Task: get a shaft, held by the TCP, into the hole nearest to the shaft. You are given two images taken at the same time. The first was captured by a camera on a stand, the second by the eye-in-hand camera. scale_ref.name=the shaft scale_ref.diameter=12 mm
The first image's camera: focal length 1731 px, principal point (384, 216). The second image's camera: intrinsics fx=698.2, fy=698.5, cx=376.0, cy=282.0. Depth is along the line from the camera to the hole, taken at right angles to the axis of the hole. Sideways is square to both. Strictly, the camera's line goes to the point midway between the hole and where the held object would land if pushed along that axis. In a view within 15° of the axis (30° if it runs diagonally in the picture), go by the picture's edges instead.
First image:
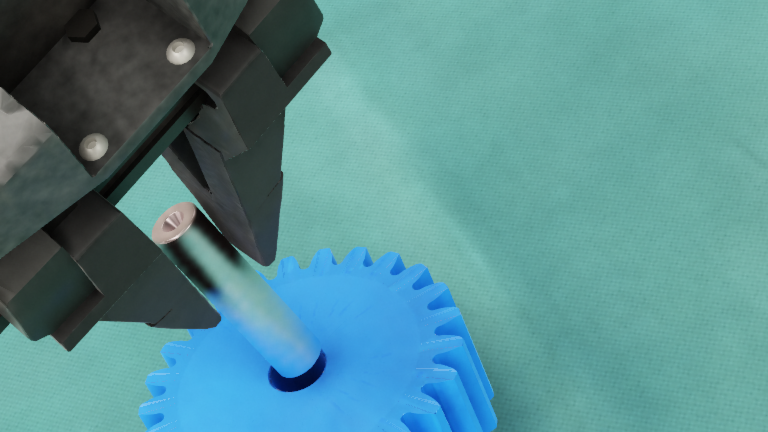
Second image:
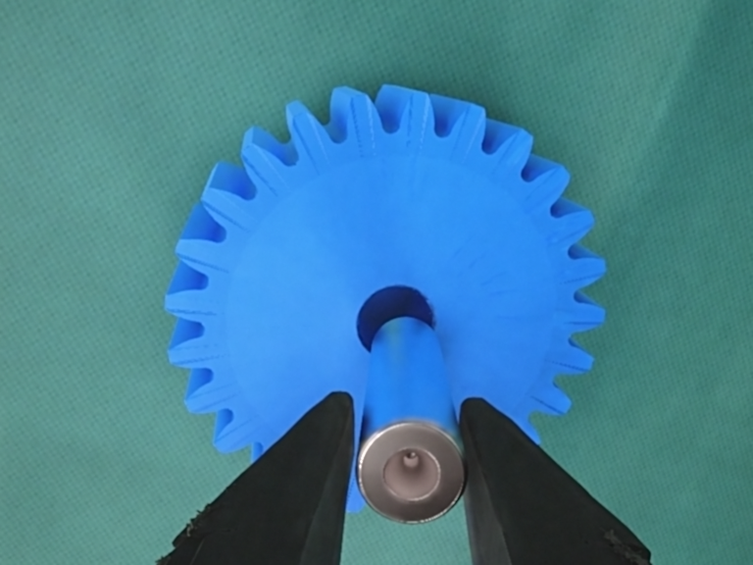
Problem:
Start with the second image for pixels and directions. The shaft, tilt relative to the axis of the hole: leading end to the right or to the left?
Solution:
Right
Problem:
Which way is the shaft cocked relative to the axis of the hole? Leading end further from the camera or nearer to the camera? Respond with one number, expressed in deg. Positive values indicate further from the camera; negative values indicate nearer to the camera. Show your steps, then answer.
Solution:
Leading end at (405, 349)
50 mm back along its center line: (411, 474)
If it were straight, that would be at (495, 532)
The difference has a component of 81.2 px nearer to the camera
At about 7.7 px/mm, that's 81.2 / 7.7 = 10.5 mm
Its tail end leans asin(10.5 / 50) = 12° that way, so its leading end points further from the camera
Answer: 12
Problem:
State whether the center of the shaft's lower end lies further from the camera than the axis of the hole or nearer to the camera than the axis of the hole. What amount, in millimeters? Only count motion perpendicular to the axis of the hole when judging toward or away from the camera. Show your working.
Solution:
The second image: leading end at (405, 349), hole at (396, 323)
The first image: leading end at (300, 357), hole at (297, 368)
Let g be the gap along the axis, d the offset away from the second image's camera, and s the offset to the right in the second image
s ≈ -0.6 mm
In the second image it looks 4.9 mm out along the axis: 0.4 g + 0.91 d + 0.01 s = 4.9
In the first image it looks 1.8 mm out along the axis: 0.74 g - 0.49 d + 0.47 s = 1.8
Solving: g = 4.9 mm, d = 3.2 mm
Answer: 3.2 mm further
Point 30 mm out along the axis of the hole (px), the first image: (251, 280)
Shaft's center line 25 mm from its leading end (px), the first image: (238, 292)
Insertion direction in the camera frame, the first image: [0.31, 0.71, 0.63]
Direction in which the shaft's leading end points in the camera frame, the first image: [0.52, 0.63, 0.57]
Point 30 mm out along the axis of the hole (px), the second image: (435, 400)
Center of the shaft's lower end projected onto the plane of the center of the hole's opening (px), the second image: (400, 339)
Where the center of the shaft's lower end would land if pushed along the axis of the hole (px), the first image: (307, 371)
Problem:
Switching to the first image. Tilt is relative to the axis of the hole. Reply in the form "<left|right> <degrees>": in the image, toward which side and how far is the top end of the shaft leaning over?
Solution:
left 13
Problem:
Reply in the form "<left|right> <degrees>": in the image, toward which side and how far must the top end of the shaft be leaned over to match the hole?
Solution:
right 13
